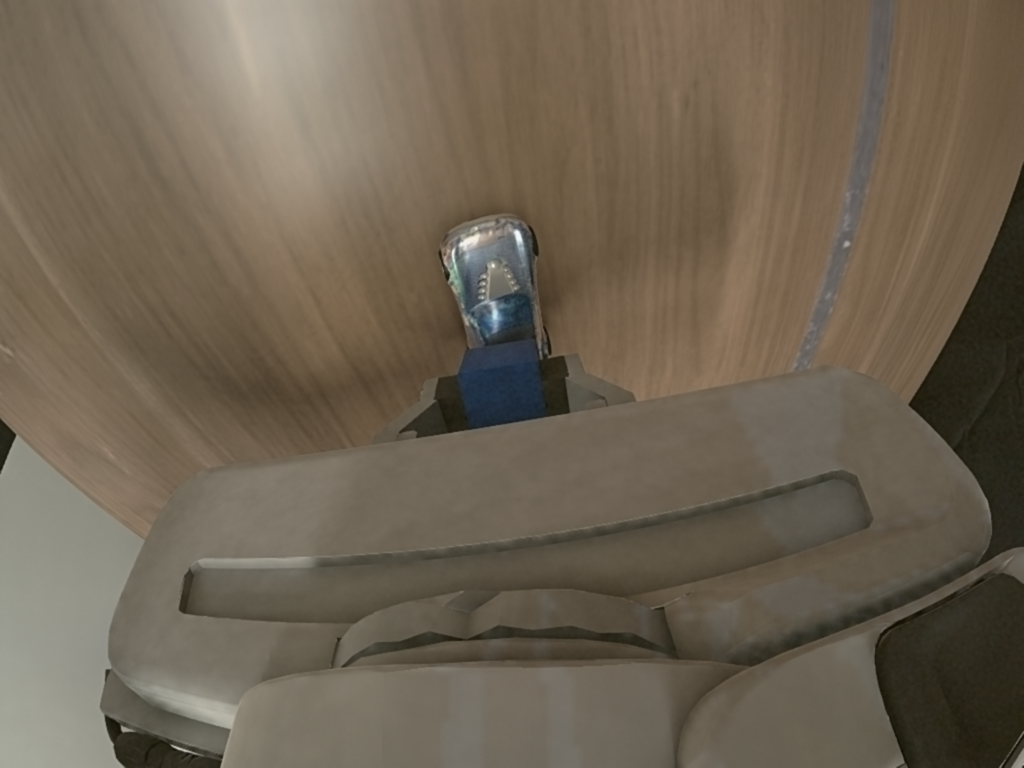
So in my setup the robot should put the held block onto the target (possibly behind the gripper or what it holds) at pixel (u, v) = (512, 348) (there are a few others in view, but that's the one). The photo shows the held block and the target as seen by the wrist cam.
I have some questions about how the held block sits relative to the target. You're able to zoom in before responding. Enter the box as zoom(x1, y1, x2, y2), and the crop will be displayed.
zoom(390, 300, 570, 480)
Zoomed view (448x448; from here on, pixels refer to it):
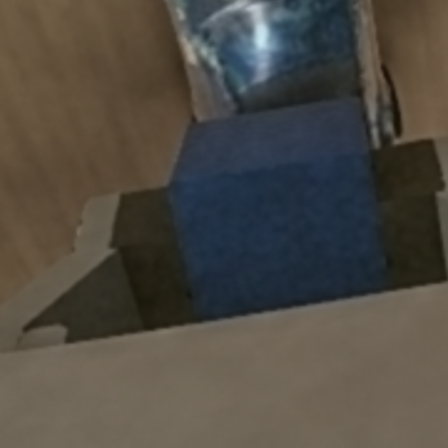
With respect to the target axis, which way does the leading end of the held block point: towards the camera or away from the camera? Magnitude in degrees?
27° away
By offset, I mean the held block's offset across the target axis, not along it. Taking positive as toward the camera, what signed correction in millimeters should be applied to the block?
+2.1 mm
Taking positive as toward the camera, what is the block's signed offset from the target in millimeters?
-2.1 mm
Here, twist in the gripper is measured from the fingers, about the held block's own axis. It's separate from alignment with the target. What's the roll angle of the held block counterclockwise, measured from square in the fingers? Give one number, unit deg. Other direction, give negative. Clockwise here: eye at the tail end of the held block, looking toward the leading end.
-1
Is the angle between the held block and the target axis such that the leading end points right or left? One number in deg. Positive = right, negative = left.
7
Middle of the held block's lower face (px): (287, 189)
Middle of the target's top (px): (305, 121)
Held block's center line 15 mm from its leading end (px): (285, 230)
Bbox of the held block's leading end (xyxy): [185, 94, 385, 279]
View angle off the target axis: 44°
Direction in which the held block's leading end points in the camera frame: [0.01, -0.37, 0.93]
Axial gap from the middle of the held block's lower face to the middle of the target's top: 9.7 mm
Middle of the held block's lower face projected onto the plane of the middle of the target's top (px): (271, 145)
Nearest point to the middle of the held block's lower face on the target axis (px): (323, 165)
